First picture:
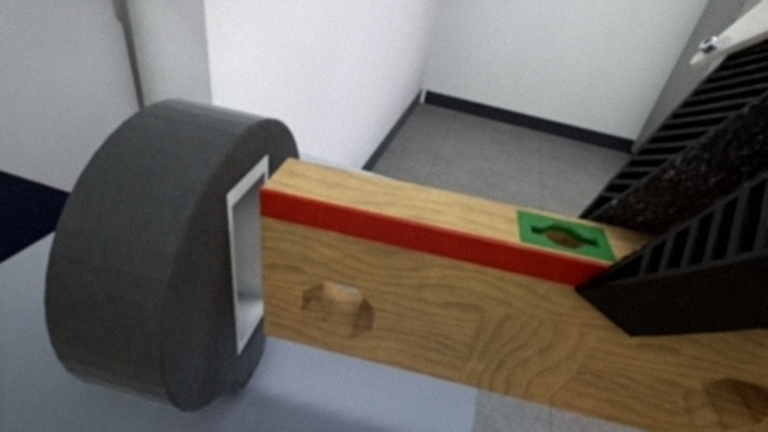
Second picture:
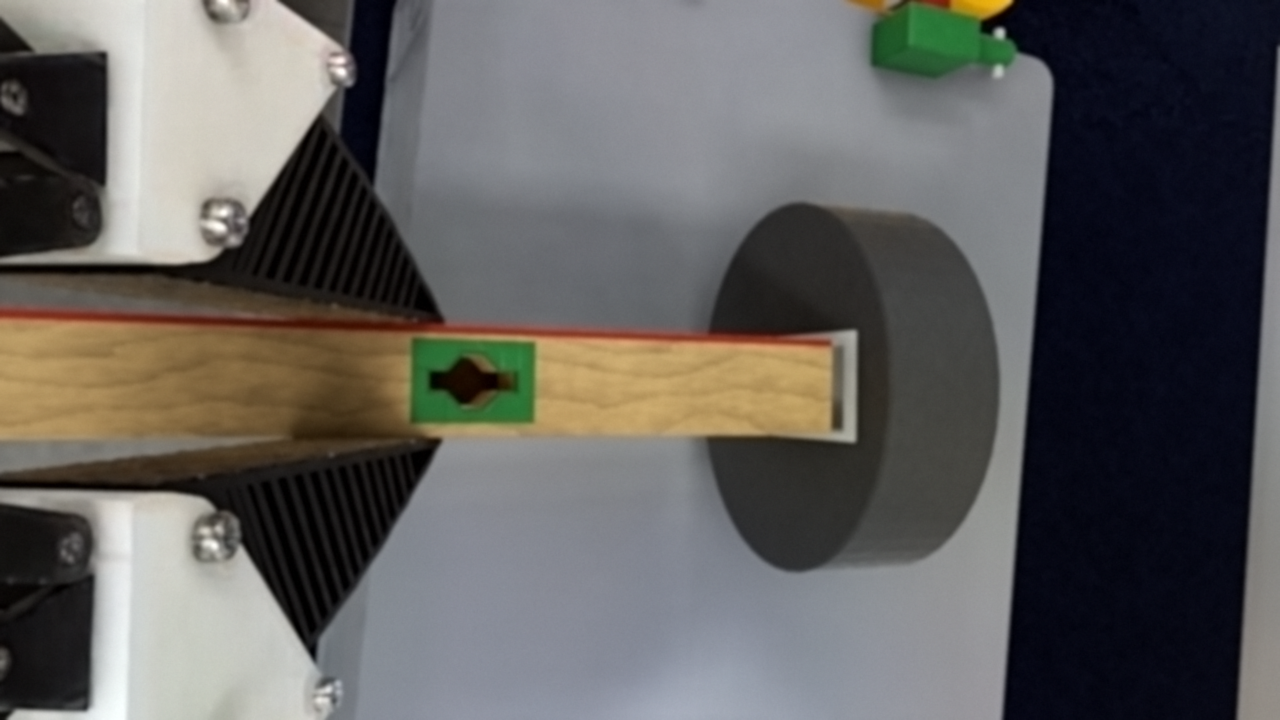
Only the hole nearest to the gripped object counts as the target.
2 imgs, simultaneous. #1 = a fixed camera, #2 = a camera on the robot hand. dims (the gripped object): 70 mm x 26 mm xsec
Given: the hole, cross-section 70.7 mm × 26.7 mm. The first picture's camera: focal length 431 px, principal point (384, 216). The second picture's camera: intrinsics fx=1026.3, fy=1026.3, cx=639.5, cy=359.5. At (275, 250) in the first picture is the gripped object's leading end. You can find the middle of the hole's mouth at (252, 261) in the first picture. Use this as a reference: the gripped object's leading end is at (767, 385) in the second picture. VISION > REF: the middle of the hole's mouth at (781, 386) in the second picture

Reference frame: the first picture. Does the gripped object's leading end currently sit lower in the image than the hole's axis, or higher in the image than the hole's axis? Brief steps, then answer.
Leading end at (275, 250), hole at (252, 261)
Gap along the axis ≈ 10.0 mm
Pushed straight in, it lands at (251, 244)
Its miss has a component of 16.0 px toward the top of the picture
Scale that way ≈ 2.52 px/mm
Offset = 16.0 / 2.52 = 6.3 mm
=> Higher
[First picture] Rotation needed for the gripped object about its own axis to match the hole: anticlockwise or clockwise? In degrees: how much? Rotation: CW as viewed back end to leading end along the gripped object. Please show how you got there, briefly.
Across its leading end, its midline runs from (274, 172) to (276, 312)
Matched to the hole, that would run from (274, 173) to (276, 312)
So it's rolled about 1° clockwise
=> 1° anticlockwise
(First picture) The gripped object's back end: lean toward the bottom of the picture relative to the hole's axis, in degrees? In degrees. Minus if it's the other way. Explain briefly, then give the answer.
Leading end at (275, 250)
50 mm back along its center line: (399, 279)
If it were straight, that would be at (398, 281)
The difference has a component of 2.3 px toward the top of the picture
At about 2.63 px/mm, that's 2.3 / 2.63 = 0.9 mm
Its back end leans asin(0.9 / 50) = 1° that way, so its leading end points toward the bottom of the picture
=> -1
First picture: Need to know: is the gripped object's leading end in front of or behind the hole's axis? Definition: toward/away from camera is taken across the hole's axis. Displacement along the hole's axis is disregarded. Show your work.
The first picture: leading end at (275, 250), hole at (252, 261)
The second picture: leading end at (767, 385), hole at (781, 386)
Let g be the gap along the axis, d the offset away from the first picture's camera, and s the offset downward in the first picture
s ≈ -6.3 mm
In the first picture it looks 7.4 mm out along the axis: 0.94 g + 0.34 d + 0.01 s = 7.4
In the second picture it looks -0.1 mm across the axis (down is positive): 0.73 d - 0.68 s = -0.1
Solving: g = 10.1 mm, d = -6.0 mm
=> In front
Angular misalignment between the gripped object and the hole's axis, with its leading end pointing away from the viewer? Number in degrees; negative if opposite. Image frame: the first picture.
1
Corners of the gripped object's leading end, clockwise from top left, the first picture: (288, 157), (287, 292), (263, 335), (258, 190)
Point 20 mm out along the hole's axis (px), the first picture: (298, 273)
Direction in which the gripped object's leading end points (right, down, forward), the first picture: [-0.97, -0.21, 0.09]
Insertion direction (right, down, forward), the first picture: [-0.97, -0.23, 0.08]
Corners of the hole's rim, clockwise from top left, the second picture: (730, 348), (844, 339), (843, 433), (729, 424)
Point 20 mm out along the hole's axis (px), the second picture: (724, 385)
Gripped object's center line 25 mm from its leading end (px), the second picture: (693, 384)
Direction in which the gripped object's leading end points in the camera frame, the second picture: [0.92, 0.02, 0.40]
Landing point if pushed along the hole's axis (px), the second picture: (795, 386)
